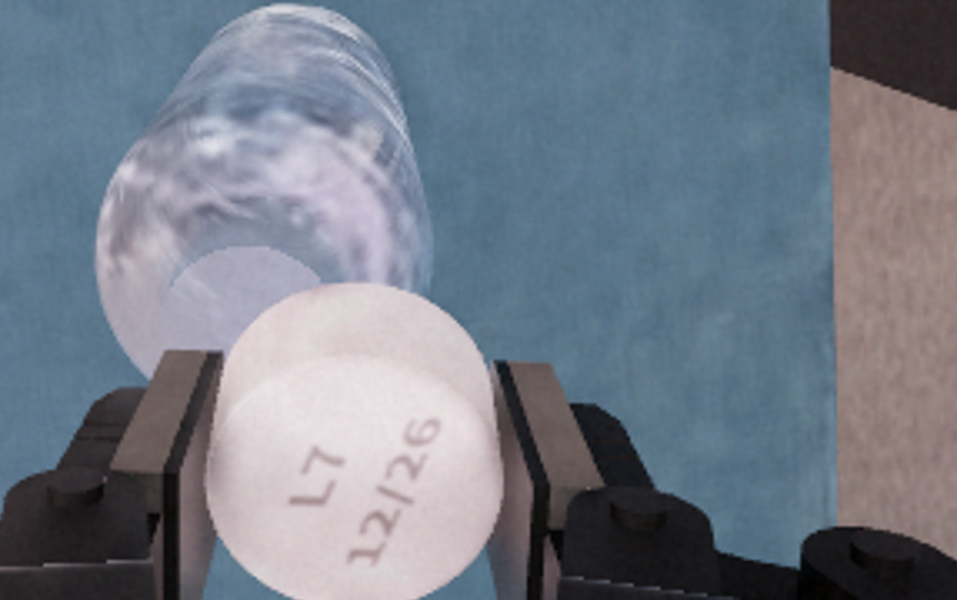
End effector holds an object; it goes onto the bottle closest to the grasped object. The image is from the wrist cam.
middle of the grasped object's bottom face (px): (355, 405)
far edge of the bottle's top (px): (244, 420)
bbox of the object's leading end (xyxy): [219, 281, 492, 520]
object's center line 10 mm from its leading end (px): (354, 452)
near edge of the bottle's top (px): (254, 245)
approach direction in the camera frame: [0.01, -0.23, 0.97]
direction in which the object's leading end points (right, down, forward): [0.03, -0.36, 0.93]
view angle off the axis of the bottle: 20°
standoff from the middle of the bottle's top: 32.3 mm
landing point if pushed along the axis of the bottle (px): (350, 316)
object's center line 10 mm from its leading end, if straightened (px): (356, 440)
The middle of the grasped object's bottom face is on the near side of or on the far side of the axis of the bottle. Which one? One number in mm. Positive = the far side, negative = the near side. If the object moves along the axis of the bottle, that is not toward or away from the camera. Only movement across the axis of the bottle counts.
-3.7
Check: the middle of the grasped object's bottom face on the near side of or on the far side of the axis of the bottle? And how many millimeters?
3.7 mm to the near side
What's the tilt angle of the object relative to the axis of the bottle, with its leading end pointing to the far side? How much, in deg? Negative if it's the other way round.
-8
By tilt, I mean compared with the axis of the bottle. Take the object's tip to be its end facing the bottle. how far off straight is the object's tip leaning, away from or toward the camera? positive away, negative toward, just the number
-8°
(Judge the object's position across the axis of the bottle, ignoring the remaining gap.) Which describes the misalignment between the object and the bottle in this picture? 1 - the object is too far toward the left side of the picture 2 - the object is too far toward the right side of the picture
2
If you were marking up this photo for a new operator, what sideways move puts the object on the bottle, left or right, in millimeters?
Left, 14.2 mm
